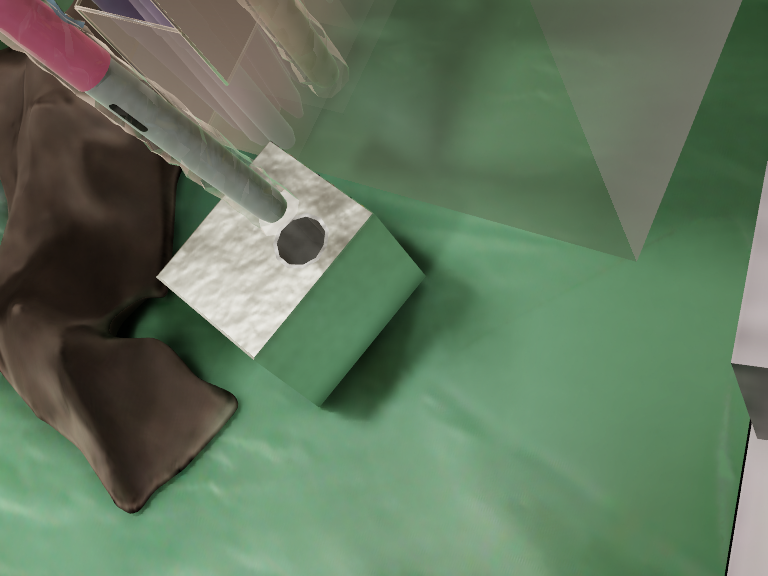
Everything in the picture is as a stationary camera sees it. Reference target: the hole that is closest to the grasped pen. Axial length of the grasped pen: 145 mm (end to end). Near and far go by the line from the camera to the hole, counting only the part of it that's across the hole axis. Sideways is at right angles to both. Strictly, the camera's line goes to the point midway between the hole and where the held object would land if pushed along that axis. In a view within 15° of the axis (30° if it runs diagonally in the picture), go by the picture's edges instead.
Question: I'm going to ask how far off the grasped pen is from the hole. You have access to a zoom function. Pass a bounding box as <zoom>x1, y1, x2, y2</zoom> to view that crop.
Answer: <zoom>170, 40, 430, 300</zoom>
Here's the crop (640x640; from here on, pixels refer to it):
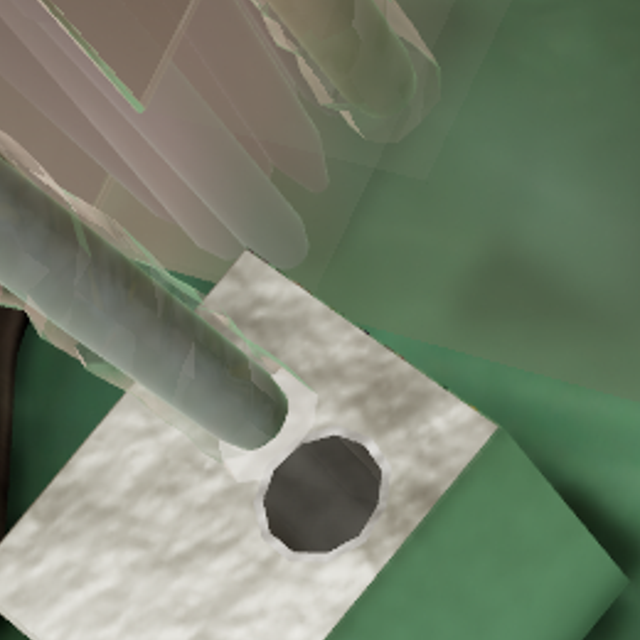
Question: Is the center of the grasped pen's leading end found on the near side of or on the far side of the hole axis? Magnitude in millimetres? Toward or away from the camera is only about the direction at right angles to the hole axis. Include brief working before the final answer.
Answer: Leading end at [267, 424], hole at [322, 494]
Gap along the axis ≈ 24.2 mm
Pushed straight in, it lands at [340, 499]
Its miss has a component of 16.5 px to the near side
Scale that way ≈ 6.12 px/mm
Offset = 16.5 / 6.12 = 2.7 mm
Answer: 2.7 mm to the near side
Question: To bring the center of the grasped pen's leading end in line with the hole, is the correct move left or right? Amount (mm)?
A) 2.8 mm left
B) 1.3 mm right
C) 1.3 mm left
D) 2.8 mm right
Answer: C
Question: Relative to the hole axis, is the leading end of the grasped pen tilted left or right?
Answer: right
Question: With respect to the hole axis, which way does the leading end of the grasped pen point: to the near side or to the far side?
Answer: near side
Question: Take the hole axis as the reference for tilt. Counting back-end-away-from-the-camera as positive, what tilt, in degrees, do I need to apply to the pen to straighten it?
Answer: -16 degrees
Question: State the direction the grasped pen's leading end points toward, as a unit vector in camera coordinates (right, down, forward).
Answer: [0.57, 0.43, 0.70]
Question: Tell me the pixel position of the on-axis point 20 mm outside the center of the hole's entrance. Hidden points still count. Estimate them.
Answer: [261, 433]
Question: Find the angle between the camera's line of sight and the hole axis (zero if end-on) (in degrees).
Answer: 34
